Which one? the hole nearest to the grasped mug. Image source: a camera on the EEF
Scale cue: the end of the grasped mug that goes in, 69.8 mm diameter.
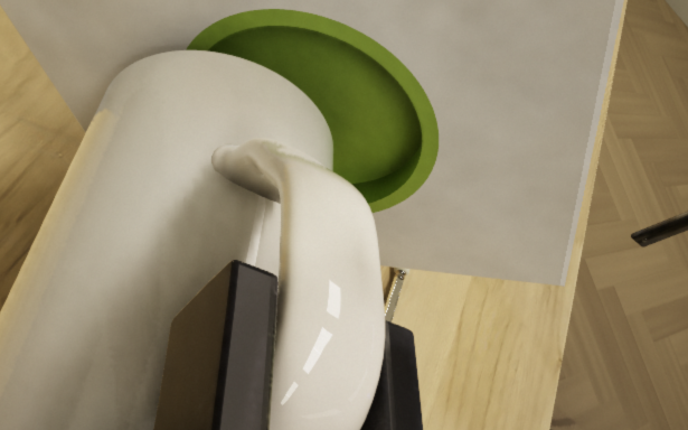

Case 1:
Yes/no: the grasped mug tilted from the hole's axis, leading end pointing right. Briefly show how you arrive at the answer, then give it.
Leading end at [220, 137]
50 mm back along its center line: [185, 283]
If it were straight, that would be at [152, 273]
The difference has a component of 33.9 px right
At about 3.91 px/mm, that's 33.9 / 3.91 = 8.7 mm
Its tail end leans asin(8.7 / 50) = 10° that way, so its leading end points left
Final answer: no

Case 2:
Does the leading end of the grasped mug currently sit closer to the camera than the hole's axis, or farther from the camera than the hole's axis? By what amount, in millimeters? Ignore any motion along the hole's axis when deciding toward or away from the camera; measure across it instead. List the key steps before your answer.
Leading end at [220, 137], hole at [303, 130]
Gap along the axis ≈ 8.4 mm
Pushed straight in, it lands at [229, 117]
Its miss has a component of 20.5 px farther from the camera
Scale that way ≈ 2.23 px/mm
Offset = 20.5 / 2.23 = 9.2 mm
Final answer: farther, 9.2 mm
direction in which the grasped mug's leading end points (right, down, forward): [0.12, -0.87, 0.48]
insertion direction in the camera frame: [0.28, -0.81, 0.51]
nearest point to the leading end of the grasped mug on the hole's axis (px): [294, 150]
